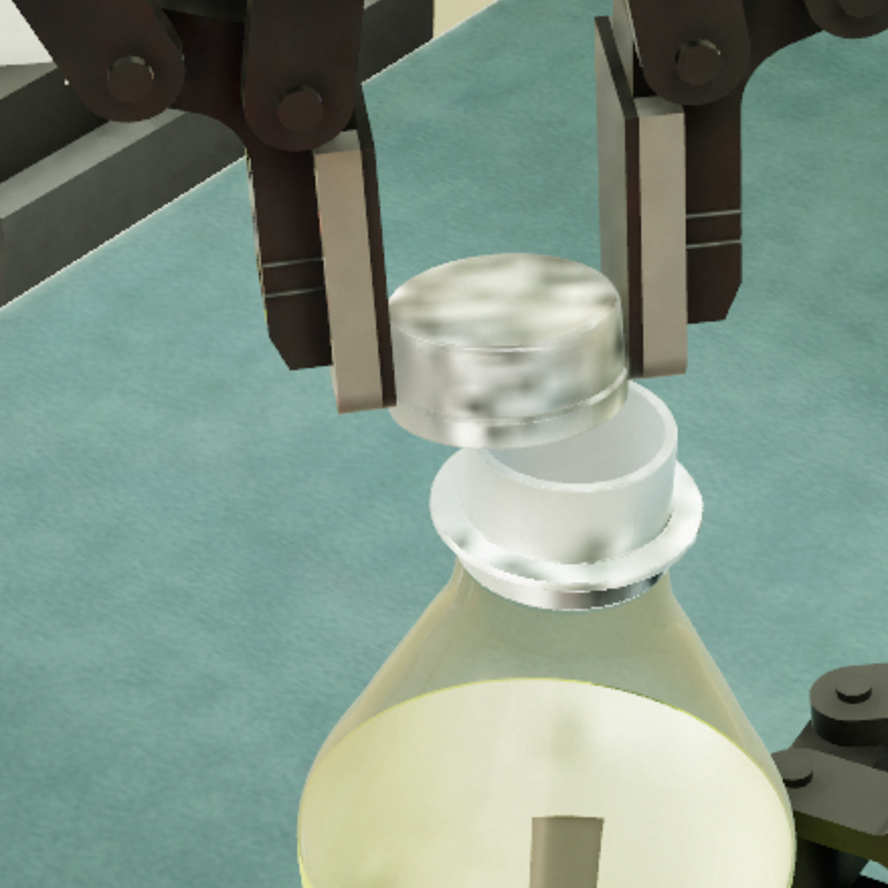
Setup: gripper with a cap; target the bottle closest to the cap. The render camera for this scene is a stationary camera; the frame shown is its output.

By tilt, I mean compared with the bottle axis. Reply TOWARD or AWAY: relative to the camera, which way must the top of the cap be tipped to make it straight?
TOWARD
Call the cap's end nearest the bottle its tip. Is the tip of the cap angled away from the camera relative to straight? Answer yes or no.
no
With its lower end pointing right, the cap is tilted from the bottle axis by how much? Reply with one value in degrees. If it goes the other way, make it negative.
+5
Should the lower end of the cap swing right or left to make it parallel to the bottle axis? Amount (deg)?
left, 5°
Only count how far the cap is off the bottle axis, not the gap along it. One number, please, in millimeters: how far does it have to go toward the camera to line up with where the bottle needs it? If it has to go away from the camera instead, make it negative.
-1.3 mm
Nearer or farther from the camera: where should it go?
farther
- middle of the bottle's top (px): (570, 426)
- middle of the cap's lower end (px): (507, 396)
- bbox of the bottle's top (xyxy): [464, 365, 677, 489]
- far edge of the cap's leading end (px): (512, 344)
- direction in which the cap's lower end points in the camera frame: [0.08, 0.88, 0.46]
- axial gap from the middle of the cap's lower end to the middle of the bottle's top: 4.8 mm
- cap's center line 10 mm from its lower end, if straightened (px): (510, 324)
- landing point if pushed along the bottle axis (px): (506, 430)
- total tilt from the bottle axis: 10°
